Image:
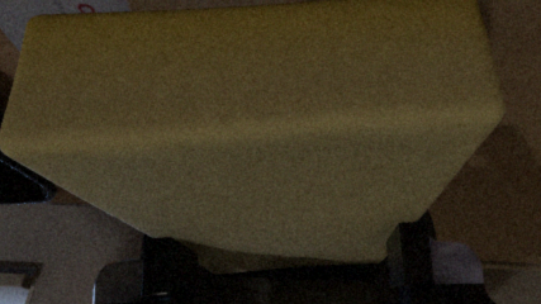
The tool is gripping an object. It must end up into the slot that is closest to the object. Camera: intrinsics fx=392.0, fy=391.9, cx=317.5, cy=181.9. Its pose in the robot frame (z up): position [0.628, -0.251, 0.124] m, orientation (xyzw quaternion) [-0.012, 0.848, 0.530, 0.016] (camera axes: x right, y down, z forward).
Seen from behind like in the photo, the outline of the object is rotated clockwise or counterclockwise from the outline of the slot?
counterclockwise
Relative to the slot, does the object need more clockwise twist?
Yes.
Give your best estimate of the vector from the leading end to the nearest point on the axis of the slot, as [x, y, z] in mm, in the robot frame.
[2.8, 0.0, 1.1]
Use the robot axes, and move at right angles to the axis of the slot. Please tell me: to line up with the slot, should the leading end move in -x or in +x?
+x
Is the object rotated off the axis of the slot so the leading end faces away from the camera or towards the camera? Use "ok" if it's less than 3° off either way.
Away
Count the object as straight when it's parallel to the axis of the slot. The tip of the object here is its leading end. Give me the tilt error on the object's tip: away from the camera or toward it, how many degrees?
Away from the camera, 5°
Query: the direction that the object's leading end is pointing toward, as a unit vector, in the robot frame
[-0.01, 1.00, -0.08]
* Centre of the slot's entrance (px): (289, 244)
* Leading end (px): (295, 240)
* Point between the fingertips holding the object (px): (284, 139)
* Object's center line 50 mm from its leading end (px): (284, 201)
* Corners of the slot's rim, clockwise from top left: (207, 209), (376, 214), (378, 281), (196, 275)
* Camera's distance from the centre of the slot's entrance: 16.2 cm
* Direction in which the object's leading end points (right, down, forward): [0.01, 0.36, 0.93]
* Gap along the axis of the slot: 1.8 mm
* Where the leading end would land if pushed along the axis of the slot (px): (296, 241)
